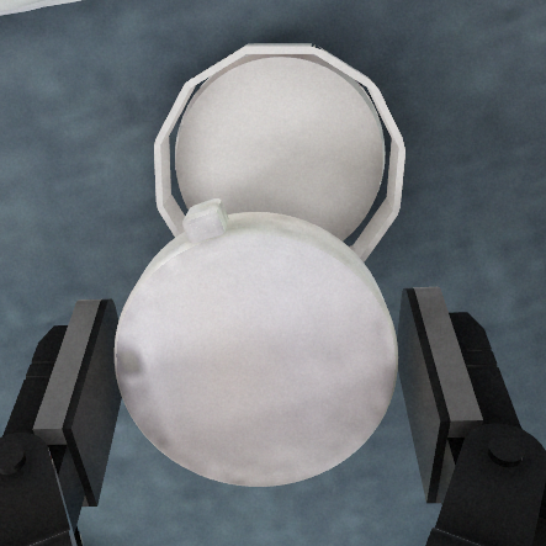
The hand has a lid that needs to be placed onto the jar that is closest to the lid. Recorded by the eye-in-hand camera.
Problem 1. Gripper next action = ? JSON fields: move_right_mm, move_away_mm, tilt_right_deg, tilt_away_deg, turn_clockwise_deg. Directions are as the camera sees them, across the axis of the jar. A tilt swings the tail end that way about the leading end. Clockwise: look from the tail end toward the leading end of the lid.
{"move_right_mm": 0.9, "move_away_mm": -30.3, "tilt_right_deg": -1, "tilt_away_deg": 3, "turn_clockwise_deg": 0}
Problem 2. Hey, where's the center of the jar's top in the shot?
(276, 177)
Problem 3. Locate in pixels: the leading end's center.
(256, 339)
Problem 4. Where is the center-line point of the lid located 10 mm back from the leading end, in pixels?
(254, 360)
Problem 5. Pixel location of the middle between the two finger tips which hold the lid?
(257, 331)
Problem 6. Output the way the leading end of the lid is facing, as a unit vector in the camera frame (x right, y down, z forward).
[0.07, -0.35, 0.94]
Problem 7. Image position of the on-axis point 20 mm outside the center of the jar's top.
(274, 203)
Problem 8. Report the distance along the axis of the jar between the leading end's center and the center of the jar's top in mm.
Can't tell exactly from nearly end-on: roughly 4 to 20 mm. A look from the side would help.
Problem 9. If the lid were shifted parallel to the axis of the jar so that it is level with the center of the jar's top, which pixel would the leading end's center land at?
(258, 313)
